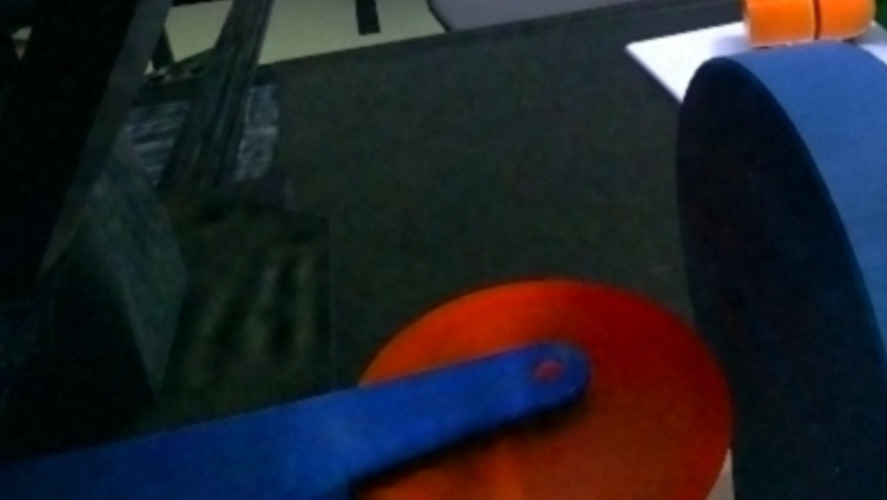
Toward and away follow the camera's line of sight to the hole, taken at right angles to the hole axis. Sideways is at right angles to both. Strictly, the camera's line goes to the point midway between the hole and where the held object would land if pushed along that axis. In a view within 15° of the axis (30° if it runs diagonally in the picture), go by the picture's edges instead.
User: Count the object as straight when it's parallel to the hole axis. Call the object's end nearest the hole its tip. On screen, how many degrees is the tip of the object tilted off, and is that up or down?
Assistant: 5.0°, down

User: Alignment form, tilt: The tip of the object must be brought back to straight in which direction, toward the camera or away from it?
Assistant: The tip must be brought back 5.3° toward the camera.

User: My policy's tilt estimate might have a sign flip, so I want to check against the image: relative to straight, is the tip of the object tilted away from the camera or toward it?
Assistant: The tip is tilted away from the camera.

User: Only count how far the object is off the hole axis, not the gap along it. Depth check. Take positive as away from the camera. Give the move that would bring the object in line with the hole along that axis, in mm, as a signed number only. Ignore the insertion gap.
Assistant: -17.4

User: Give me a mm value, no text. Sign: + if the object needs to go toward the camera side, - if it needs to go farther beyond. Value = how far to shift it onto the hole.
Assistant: 17.4

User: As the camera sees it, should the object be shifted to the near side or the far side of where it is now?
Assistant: the near side

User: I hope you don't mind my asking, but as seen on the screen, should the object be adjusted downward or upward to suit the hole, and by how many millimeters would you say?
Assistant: Upward, 4.4 mm

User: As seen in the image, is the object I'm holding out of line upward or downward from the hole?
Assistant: downward
